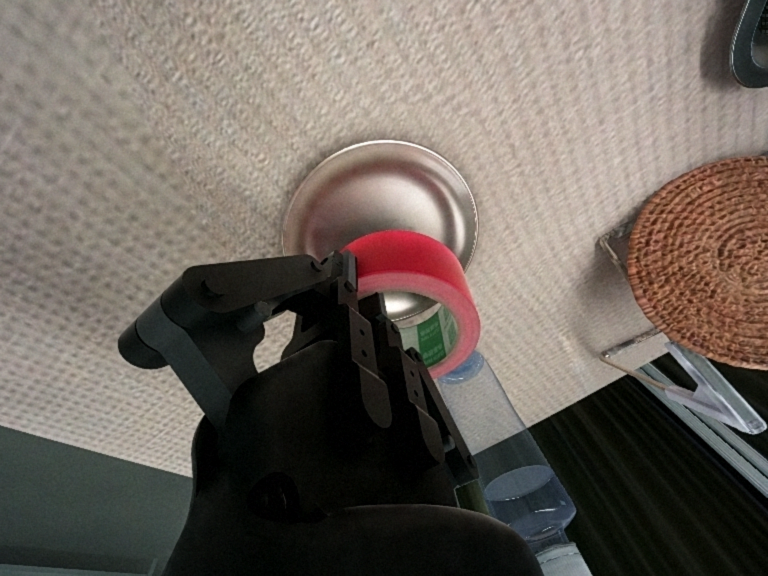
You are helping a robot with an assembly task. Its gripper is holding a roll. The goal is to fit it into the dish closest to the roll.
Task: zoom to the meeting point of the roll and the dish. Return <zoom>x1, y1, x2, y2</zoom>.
<zoom>200, 50, 590, 440</zoom>
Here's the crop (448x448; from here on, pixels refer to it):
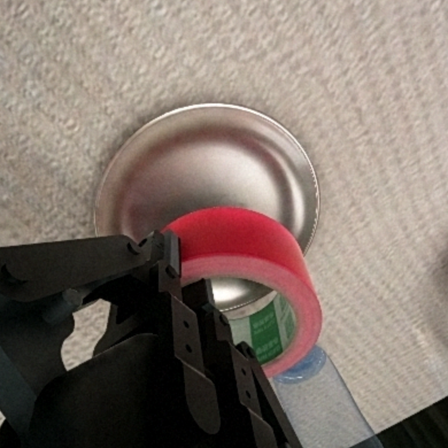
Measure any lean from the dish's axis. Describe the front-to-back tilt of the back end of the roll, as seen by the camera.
Leaning away from the camera
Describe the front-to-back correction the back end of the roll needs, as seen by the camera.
Leaning toward the camera
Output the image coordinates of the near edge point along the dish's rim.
(172, 116)
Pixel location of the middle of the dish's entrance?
(212, 228)
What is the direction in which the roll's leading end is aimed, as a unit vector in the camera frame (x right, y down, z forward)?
[0.01, -0.63, 0.78]
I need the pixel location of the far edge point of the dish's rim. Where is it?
(239, 305)
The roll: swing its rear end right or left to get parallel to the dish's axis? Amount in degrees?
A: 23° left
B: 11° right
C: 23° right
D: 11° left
B
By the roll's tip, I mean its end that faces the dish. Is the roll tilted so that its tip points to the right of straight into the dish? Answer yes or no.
yes
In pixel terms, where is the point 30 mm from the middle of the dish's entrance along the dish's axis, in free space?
(221, 253)
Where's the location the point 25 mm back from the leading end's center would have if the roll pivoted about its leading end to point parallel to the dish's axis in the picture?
(232, 304)
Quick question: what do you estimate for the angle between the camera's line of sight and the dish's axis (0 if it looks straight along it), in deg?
28°
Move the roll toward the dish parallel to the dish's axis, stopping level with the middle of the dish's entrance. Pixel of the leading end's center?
(220, 267)
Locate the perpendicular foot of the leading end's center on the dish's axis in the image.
(216, 239)
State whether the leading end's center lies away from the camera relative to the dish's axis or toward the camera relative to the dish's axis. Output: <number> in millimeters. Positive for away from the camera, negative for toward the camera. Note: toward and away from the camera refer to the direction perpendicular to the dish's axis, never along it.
29.4
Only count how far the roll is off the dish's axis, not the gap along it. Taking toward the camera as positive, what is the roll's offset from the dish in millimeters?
-29.4 mm
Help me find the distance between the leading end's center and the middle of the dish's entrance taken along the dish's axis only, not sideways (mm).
13.7 mm
